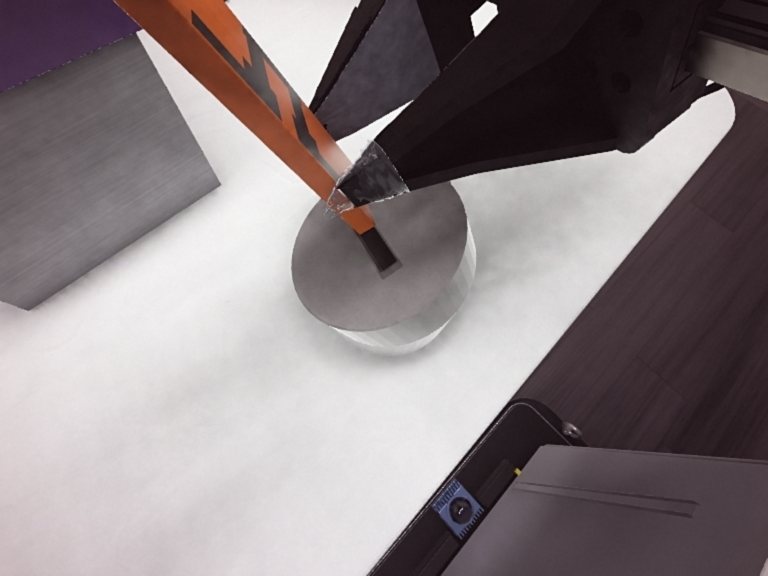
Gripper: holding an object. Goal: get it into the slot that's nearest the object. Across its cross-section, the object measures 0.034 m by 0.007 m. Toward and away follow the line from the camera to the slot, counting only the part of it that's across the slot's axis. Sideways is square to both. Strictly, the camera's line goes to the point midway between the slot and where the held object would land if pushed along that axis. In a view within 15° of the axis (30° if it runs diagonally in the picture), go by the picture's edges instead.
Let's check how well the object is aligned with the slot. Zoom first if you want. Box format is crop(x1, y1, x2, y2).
crop(90, 0, 510, 420)
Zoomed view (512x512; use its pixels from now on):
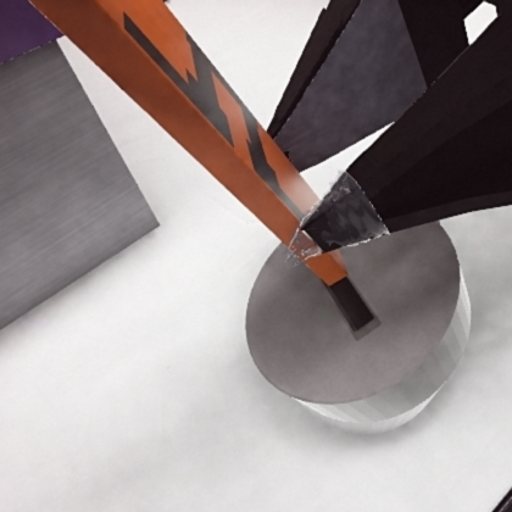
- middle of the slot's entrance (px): [342, 291]
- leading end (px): [324, 241]
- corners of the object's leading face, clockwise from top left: [303, 210], [320, 199], [349, 275], [329, 287]
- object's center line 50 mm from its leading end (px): [208, 110]
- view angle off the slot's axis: 38.8 deg
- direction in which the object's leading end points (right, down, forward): [0.43, 0.34, 0.84]
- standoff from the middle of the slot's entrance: 28 mm
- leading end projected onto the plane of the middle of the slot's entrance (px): [356, 285]
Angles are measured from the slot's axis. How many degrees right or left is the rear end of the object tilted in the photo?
4.5° left.
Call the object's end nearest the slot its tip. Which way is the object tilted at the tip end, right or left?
Right
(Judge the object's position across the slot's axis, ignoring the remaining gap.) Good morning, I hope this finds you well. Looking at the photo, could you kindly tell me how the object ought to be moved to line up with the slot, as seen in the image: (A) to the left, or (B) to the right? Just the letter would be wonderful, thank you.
A
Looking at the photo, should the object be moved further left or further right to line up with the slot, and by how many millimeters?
Further left, 6 mm
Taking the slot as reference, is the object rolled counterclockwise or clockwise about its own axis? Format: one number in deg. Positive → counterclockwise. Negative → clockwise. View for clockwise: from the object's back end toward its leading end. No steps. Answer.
-10.9
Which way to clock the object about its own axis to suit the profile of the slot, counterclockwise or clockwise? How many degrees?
counterclockwise, 10.9 deg
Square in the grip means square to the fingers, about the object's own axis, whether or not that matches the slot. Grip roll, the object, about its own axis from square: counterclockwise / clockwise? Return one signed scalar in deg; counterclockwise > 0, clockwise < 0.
-13.5
